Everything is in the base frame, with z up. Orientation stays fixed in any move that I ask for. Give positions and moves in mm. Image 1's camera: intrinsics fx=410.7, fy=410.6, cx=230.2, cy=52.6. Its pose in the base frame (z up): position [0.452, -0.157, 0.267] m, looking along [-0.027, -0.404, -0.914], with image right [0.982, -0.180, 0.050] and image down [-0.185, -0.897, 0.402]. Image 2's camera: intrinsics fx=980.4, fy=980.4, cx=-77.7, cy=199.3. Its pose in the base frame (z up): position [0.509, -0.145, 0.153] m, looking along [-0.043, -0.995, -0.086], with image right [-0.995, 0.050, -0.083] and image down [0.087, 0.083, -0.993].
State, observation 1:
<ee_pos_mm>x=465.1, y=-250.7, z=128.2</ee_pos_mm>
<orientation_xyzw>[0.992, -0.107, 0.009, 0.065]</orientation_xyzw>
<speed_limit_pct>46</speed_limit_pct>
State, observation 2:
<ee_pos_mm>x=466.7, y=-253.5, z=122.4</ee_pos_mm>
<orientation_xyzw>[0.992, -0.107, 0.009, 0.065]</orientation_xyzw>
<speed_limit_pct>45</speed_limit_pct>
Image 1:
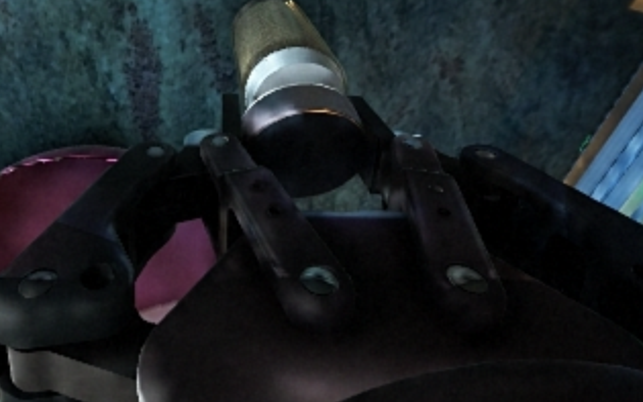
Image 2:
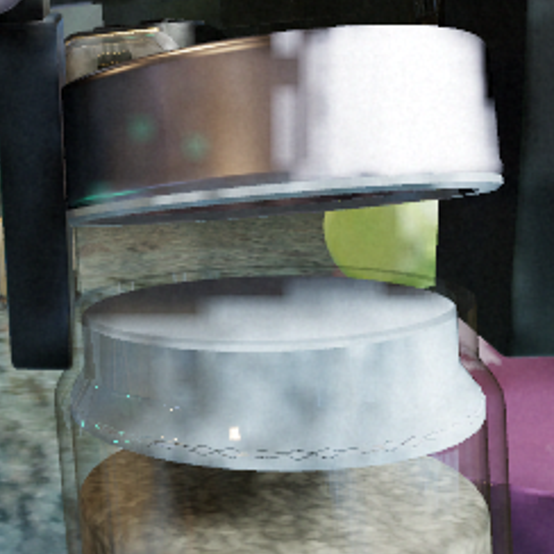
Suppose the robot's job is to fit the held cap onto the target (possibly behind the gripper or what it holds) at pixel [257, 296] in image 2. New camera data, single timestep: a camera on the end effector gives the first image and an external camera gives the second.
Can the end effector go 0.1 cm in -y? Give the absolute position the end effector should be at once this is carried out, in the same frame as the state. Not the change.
x=466.7, y=-254.5, z=122.4
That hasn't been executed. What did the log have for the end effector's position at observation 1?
x=465.1, y=-250.7, z=128.2
